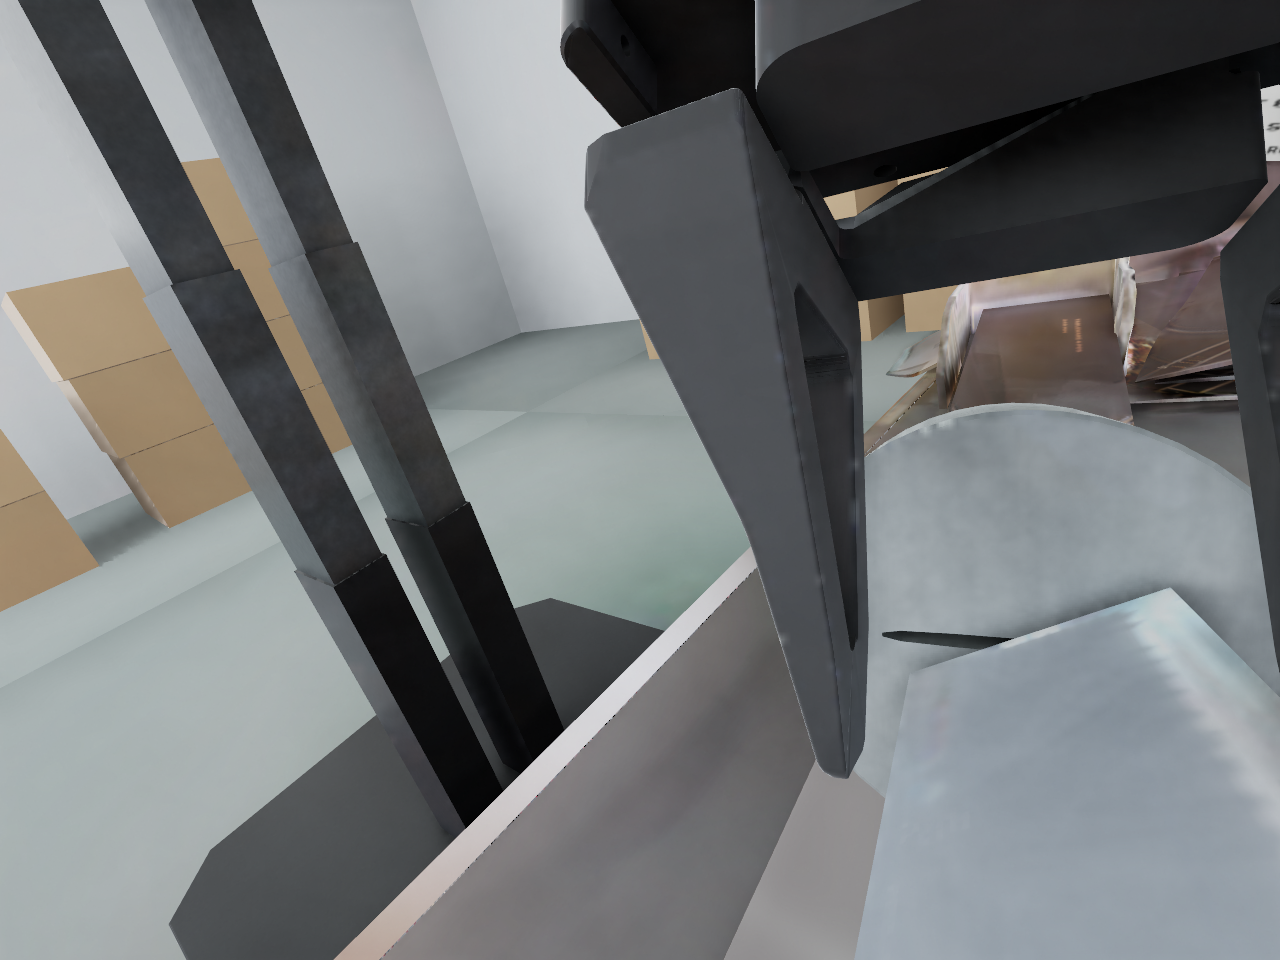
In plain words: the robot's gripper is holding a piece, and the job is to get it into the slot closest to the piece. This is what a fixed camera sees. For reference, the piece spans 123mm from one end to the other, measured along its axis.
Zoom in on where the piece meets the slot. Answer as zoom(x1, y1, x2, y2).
zoom(620, 300, 1280, 960)
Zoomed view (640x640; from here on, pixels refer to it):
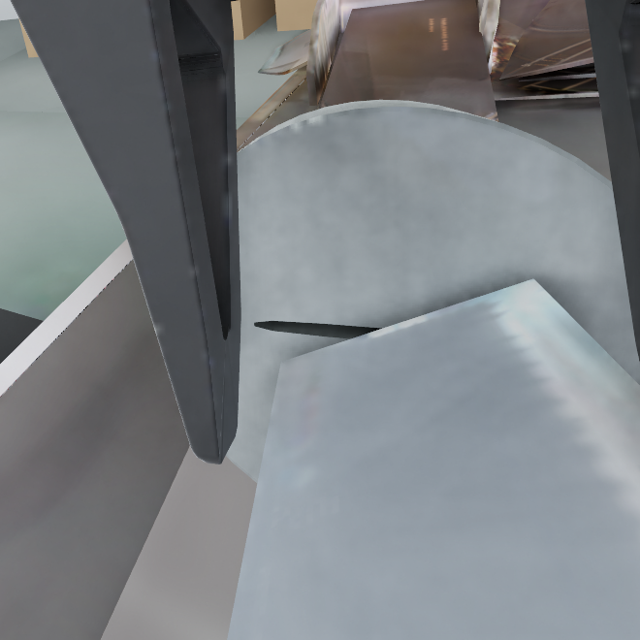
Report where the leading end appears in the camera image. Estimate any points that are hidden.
(396, 325)
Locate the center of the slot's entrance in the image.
(379, 334)
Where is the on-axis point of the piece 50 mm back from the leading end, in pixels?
(431, 467)
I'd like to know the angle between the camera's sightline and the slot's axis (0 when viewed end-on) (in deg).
21°
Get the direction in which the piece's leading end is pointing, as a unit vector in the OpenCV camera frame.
[0.46, -0.14, 0.87]
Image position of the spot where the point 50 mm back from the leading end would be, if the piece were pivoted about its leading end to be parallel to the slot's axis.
(426, 468)
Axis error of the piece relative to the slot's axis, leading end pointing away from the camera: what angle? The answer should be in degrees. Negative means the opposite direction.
0
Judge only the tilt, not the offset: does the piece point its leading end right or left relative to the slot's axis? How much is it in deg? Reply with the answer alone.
Left, 1°
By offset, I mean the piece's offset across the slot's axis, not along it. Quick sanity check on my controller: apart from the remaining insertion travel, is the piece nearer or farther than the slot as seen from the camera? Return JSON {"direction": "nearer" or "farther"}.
{"direction": "nearer"}
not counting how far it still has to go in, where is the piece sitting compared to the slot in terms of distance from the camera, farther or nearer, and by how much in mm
nearer, 3.1 mm
